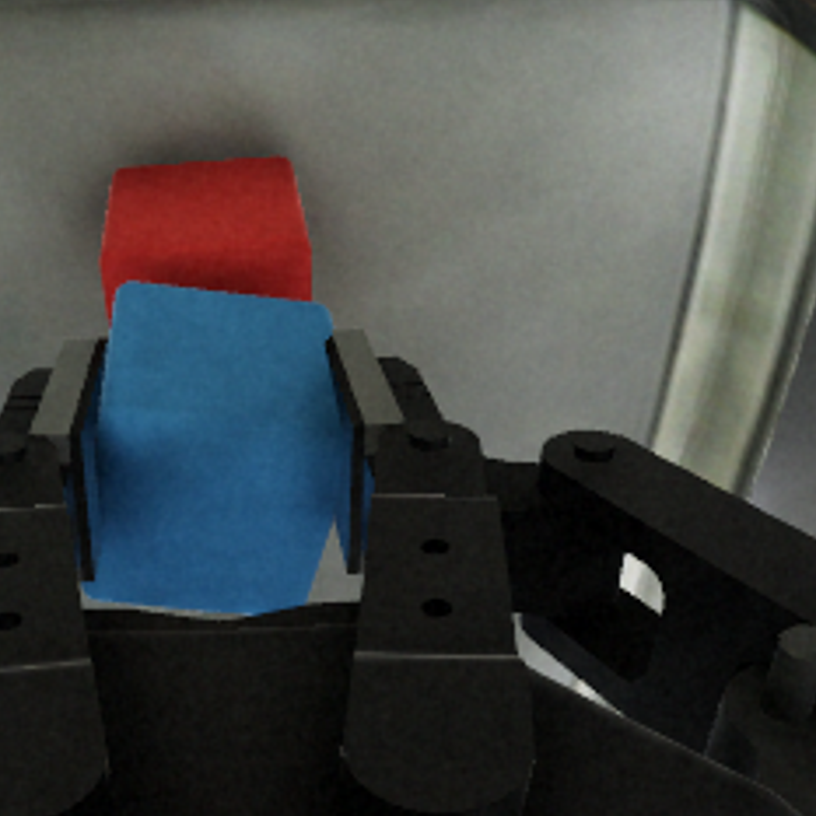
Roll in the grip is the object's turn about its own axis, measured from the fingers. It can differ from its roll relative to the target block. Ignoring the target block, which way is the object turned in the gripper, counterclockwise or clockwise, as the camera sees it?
It's turned clockwise in the gripper.
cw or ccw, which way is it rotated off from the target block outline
cw
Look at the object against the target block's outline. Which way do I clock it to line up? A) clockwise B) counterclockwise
B
